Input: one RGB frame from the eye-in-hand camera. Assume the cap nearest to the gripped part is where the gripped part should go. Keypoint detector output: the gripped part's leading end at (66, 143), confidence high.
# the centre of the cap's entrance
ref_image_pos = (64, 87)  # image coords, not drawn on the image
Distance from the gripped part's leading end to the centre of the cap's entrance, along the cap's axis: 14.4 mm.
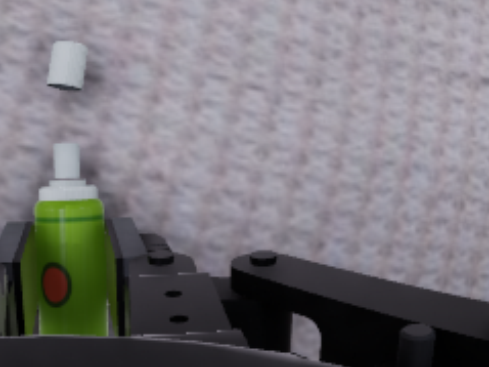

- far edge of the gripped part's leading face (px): (66, 144)
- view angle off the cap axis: 81°
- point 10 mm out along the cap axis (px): (58, 125)
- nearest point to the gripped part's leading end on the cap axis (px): (56, 142)
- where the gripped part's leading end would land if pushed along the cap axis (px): (74, 88)

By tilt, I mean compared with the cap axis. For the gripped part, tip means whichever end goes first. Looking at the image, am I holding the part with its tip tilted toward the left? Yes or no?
Yes

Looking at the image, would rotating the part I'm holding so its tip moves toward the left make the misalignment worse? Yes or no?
Yes

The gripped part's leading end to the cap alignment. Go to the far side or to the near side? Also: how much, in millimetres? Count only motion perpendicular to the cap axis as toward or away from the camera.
Hard to tell from this view: somewhere between 3 mm to the near side and 11 mm to the far side. I'd look again from closer, or from another side.
